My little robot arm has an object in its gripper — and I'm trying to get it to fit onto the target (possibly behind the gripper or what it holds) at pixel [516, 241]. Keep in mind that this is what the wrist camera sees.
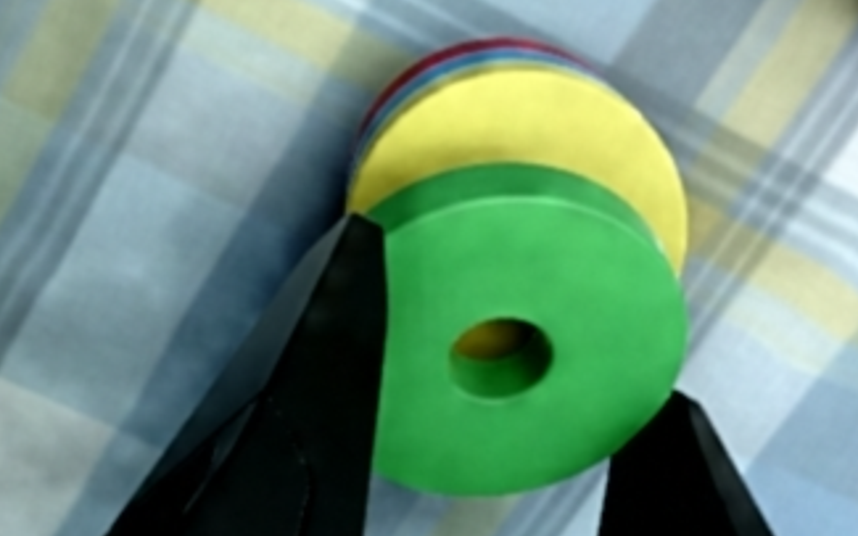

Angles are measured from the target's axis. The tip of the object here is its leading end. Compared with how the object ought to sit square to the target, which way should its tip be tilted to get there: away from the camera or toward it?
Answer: Away from the camera

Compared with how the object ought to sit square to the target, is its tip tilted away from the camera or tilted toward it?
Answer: Toward it

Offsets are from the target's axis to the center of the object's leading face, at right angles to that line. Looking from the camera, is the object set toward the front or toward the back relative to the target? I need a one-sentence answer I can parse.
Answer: It is set toward the back.

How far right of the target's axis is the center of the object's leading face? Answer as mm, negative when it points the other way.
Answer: -5.8
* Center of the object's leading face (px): (489, 319)
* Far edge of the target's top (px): (558, 392)
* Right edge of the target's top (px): (686, 193)
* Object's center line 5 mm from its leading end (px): (496, 345)
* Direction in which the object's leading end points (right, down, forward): [-0.10, -0.53, 0.84]
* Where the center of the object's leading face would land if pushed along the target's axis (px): (481, 283)
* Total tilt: 15.1°
